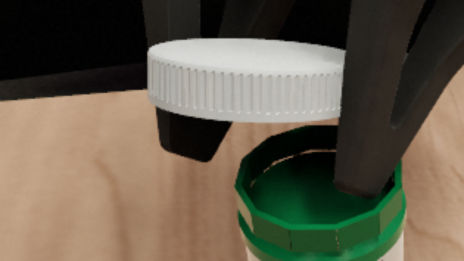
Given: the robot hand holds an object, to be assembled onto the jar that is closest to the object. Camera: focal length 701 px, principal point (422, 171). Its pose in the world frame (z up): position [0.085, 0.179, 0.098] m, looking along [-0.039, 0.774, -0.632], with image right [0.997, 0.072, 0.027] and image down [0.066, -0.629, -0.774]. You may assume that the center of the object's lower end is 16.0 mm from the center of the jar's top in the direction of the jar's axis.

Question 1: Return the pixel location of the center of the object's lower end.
(258, 98)

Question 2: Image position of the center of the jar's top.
(320, 172)

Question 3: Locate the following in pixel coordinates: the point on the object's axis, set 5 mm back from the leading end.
(258, 73)

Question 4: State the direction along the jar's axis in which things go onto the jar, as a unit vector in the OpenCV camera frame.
[-0.03, 0.77, 0.63]

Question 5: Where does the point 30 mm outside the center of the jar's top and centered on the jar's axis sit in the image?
(310, 45)

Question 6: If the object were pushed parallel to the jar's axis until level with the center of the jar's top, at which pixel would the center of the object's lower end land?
(267, 161)

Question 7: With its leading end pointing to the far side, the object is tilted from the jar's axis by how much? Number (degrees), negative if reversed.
-21

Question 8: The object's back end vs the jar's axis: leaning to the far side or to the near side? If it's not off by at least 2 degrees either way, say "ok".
Far side

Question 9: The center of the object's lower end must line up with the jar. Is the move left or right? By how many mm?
Right, 10.8 mm

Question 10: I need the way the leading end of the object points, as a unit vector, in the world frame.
[-0.03, -0.38, -0.92]

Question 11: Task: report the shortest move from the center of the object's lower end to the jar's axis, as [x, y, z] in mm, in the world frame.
[11.9, -2.4, 0.0]

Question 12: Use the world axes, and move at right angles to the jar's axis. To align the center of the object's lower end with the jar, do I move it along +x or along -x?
+x

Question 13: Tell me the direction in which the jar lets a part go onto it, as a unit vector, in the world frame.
[0.00, 0.00, -1.00]

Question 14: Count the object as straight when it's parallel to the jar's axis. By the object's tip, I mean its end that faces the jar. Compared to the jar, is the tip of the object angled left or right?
Left.

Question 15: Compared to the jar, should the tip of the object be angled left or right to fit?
Right.

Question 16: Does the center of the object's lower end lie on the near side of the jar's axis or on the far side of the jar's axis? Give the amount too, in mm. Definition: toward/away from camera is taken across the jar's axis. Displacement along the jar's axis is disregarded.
Far side, 5.7 mm
